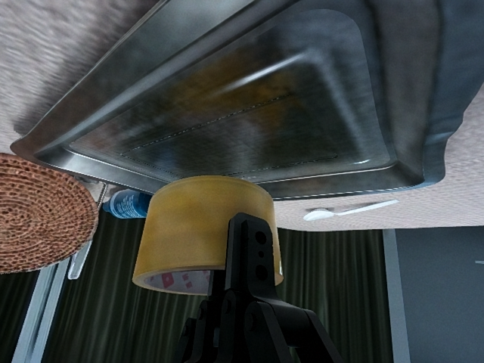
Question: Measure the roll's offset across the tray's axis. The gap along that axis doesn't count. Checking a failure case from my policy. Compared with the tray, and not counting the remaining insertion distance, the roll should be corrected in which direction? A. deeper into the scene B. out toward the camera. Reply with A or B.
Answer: B
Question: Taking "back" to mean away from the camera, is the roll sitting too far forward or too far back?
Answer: too far back
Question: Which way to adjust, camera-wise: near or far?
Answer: Near.
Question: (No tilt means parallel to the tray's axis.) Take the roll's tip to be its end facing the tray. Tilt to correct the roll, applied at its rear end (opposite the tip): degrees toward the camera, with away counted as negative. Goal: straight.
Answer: -19°
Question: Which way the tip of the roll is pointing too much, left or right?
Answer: It points too much to the left.
